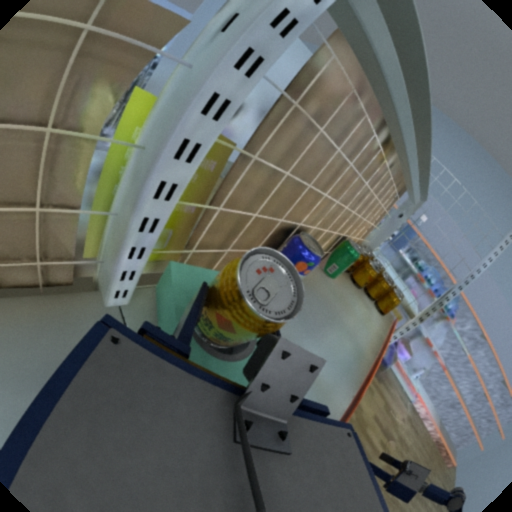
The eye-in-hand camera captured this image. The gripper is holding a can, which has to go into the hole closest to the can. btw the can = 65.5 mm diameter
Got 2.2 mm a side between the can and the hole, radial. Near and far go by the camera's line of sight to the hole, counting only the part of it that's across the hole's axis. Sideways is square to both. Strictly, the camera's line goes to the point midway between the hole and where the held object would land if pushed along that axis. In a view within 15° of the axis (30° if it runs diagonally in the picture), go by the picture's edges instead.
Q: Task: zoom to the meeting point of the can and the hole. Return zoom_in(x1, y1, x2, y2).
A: zoom_in(140, 220, 340, 420)
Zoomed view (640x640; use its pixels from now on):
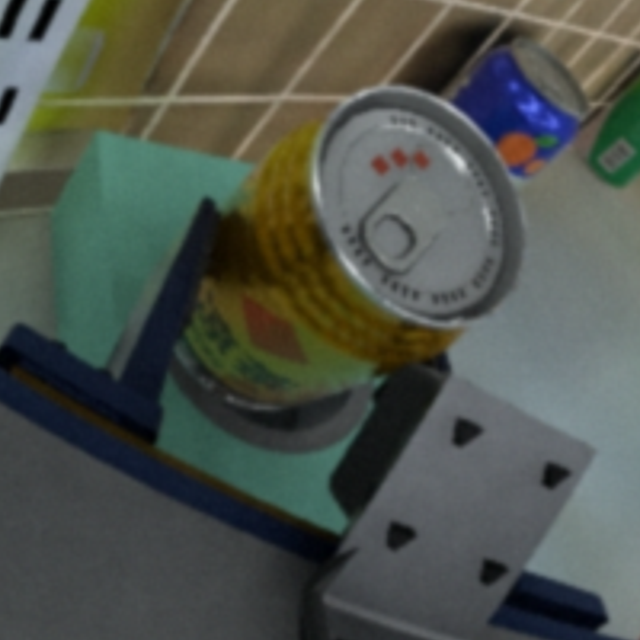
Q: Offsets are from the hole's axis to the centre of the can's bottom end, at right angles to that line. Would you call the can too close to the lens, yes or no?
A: Yes
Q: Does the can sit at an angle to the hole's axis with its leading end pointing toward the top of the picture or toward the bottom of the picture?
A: Up
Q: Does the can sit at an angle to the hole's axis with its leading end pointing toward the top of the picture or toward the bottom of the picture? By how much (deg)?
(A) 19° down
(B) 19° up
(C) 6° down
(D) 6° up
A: D
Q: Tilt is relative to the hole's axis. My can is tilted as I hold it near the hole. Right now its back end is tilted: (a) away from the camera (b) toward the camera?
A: b
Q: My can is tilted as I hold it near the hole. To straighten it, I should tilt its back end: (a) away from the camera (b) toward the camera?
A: a
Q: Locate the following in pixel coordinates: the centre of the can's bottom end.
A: [259, 309]
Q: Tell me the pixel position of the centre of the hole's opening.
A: [269, 333]
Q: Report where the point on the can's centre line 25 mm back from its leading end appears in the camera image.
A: [295, 287]
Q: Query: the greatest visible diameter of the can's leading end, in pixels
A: 204 px
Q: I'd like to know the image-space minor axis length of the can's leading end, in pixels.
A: 176 px
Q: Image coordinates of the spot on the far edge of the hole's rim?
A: [320, 284]
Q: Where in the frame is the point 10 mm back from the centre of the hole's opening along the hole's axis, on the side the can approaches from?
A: [285, 319]
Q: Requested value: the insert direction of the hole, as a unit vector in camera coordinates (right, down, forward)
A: [-0.59, 0.64, 0.50]
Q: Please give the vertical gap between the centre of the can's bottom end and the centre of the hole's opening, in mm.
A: 10.0 mm
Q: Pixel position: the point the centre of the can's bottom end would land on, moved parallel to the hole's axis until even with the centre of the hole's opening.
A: [244, 324]
